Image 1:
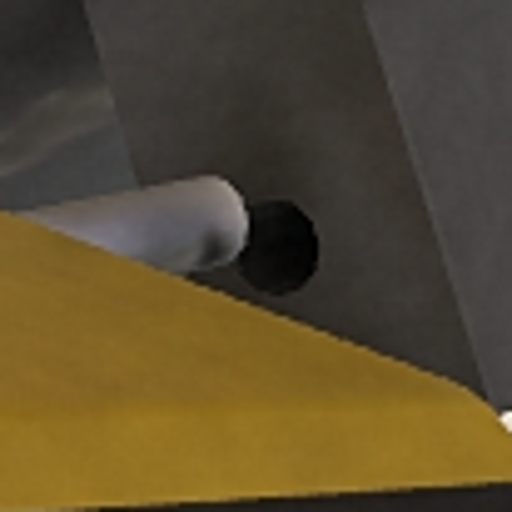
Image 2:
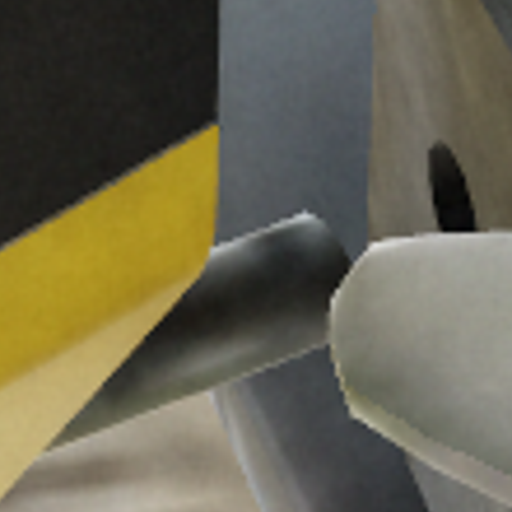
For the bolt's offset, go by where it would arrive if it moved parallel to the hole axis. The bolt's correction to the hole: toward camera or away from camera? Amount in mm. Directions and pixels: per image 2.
Toward camera, 1.7 mm.

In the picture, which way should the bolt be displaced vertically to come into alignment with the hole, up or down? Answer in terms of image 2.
Up

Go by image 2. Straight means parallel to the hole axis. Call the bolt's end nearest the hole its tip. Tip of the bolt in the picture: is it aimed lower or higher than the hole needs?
higher

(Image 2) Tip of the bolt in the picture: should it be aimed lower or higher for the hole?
lower

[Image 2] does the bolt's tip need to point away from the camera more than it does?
no

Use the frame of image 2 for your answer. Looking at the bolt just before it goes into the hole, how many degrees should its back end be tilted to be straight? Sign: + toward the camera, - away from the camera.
-9.1°
